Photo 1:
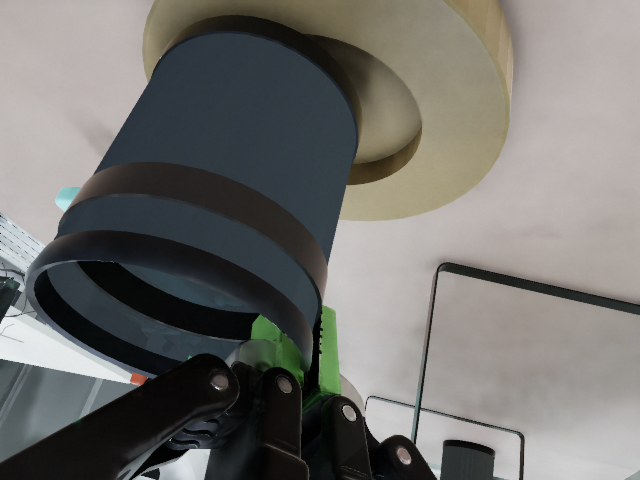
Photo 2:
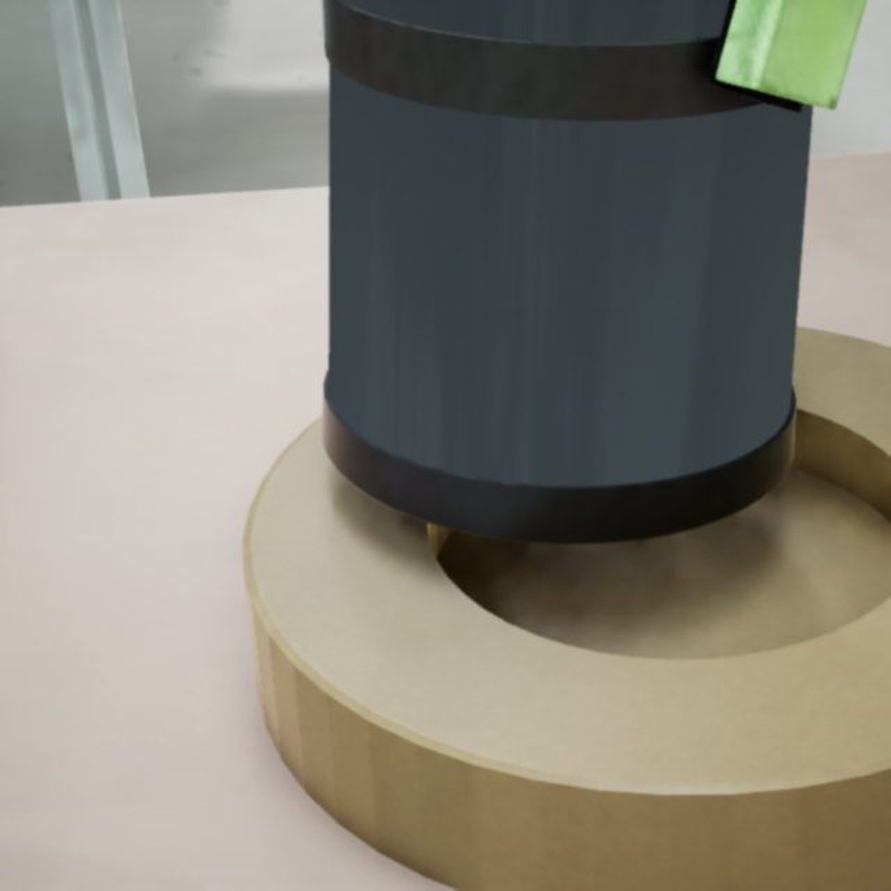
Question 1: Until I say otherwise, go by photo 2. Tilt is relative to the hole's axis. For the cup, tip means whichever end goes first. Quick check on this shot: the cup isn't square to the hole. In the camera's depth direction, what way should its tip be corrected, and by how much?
Away from the camera, 6.0°

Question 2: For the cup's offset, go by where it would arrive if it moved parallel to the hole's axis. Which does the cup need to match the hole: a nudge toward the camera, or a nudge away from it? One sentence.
It needs a nudge toward the camera.

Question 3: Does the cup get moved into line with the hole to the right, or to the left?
right

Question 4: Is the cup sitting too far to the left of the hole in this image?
Yes

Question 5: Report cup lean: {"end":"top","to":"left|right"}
{"end":"top","to":"right"}

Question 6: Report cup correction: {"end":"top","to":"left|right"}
{"end":"top","to":"left"}
